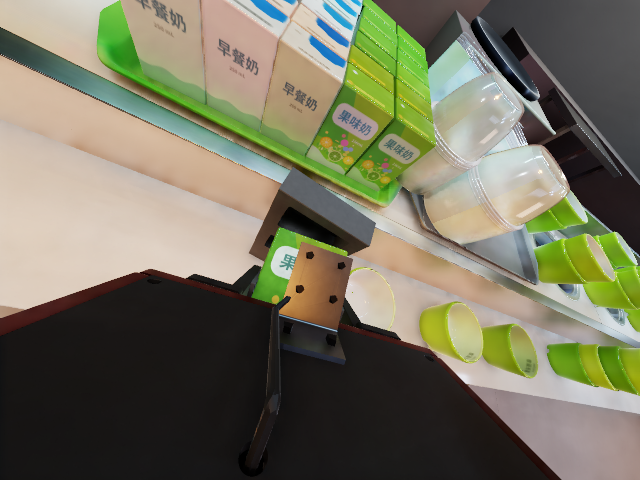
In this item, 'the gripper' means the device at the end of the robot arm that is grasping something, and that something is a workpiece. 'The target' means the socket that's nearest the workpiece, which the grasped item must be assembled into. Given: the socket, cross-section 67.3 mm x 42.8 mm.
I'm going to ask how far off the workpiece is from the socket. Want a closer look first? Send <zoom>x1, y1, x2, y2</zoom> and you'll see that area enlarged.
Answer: <zoom>230, 170, 390, 330</zoom>
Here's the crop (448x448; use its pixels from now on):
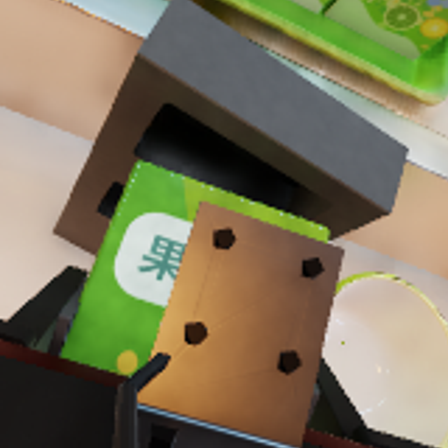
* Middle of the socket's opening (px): (228, 178)
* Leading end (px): (221, 218)
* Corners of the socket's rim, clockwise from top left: (164, 99), (336, 206), (277, 238), (130, 153)
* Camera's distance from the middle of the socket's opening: 19.6 cm
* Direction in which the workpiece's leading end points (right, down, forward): [0.23, -0.84, 0.49]
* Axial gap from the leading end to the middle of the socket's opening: 15.9 mm
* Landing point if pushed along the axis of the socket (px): (237, 181)
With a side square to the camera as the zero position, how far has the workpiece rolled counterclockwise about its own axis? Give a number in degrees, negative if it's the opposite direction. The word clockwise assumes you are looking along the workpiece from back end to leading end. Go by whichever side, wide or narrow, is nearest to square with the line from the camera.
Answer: -7
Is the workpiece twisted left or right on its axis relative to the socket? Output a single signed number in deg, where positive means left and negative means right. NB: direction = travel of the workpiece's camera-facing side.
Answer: 10
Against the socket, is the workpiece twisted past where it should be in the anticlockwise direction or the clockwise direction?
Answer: anticlockwise
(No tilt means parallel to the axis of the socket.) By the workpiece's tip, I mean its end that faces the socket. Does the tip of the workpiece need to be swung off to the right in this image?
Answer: Yes.
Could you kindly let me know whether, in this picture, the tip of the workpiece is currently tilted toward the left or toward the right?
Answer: The tip is tilted toward the left.
